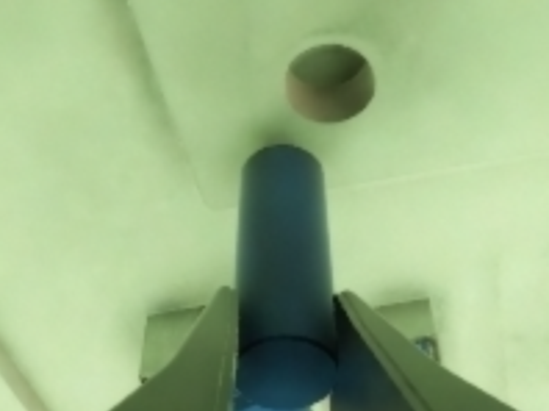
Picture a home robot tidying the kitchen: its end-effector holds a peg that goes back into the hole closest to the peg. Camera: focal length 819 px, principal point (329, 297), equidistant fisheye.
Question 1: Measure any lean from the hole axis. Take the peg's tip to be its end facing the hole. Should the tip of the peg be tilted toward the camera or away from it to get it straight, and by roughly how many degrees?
Toward the camera, 3°

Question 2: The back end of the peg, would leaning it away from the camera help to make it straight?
Yes

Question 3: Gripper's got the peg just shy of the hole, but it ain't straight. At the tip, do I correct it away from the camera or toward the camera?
Toward

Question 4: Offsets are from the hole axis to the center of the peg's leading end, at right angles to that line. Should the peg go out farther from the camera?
No

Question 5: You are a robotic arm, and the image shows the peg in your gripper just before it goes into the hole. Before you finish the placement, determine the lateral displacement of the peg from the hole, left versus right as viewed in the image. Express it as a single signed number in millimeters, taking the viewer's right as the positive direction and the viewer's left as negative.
-9.6 mm

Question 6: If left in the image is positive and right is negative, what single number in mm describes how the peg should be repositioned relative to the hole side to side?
-9.6 mm
